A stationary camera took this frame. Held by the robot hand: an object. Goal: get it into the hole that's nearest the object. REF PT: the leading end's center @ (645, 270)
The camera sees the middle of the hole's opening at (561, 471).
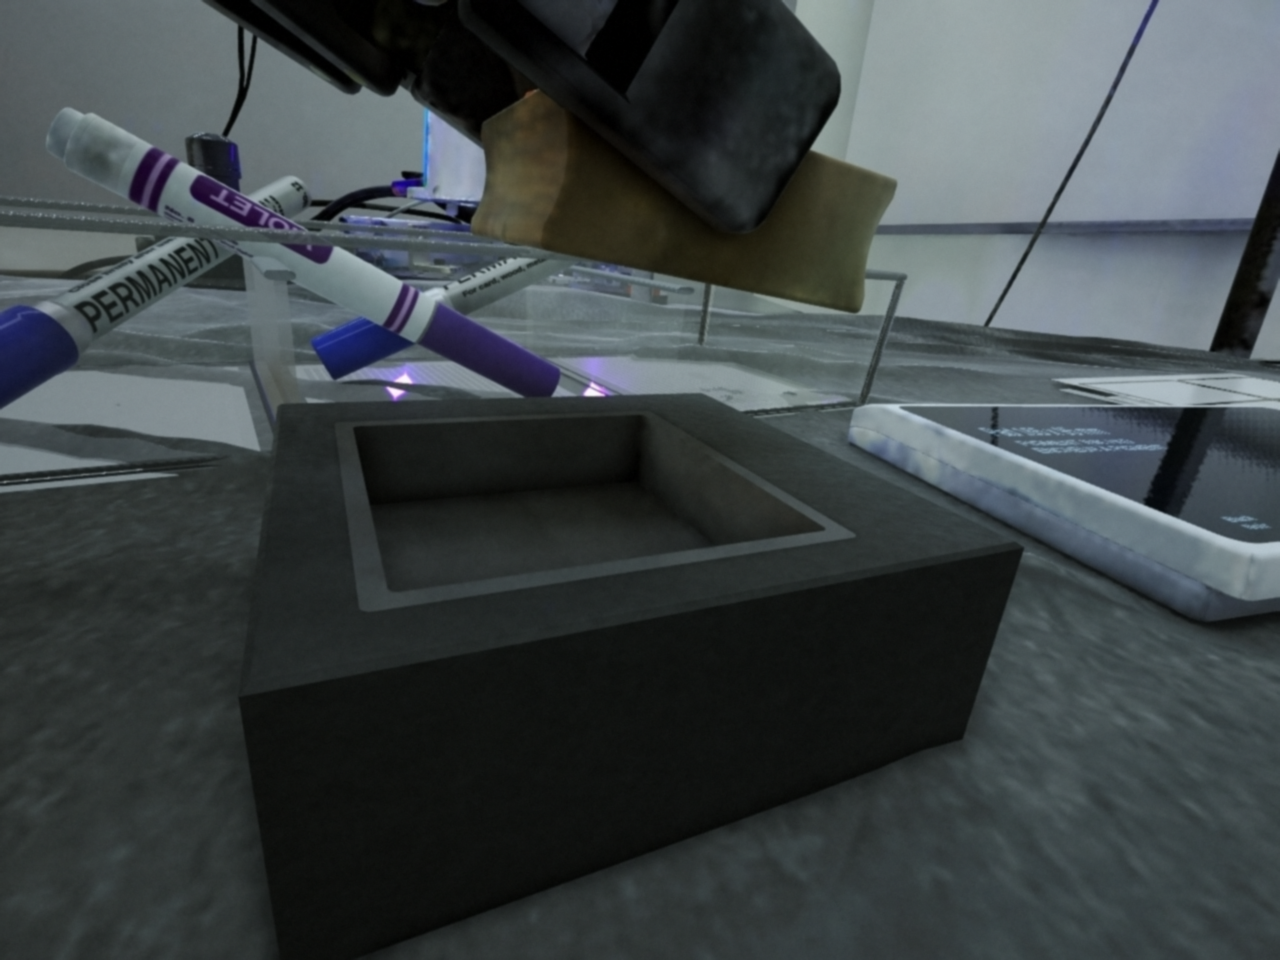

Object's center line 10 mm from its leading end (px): (657, 204)
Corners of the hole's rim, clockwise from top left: (352, 426), (643, 414), (828, 530), (388, 593)
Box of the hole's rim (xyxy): [352, 414, 828, 593]
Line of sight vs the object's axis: 90 deg
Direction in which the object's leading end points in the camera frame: [-0.19, 0.93, 0.30]
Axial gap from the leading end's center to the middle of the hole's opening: 26.1 mm
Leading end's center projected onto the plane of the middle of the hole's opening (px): (632, 426)

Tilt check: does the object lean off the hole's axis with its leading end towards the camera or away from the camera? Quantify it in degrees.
Towards, 2 deg

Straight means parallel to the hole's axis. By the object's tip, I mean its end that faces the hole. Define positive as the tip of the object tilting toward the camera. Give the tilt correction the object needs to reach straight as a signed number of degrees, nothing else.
-2

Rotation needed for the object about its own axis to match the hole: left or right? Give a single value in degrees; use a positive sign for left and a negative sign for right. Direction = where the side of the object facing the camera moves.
-3

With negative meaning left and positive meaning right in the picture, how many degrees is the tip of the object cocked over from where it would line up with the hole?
-6°

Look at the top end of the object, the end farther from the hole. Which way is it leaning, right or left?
Right

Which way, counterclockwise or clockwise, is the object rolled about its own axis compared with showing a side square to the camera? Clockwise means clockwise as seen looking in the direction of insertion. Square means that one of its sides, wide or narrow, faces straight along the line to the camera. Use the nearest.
Counterclockwise

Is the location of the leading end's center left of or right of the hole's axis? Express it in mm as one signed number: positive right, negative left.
10.4

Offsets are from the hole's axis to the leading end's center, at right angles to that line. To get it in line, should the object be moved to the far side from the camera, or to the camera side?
To the camera side, 25.6 mm.

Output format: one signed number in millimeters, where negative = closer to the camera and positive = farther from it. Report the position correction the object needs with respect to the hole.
-25.6
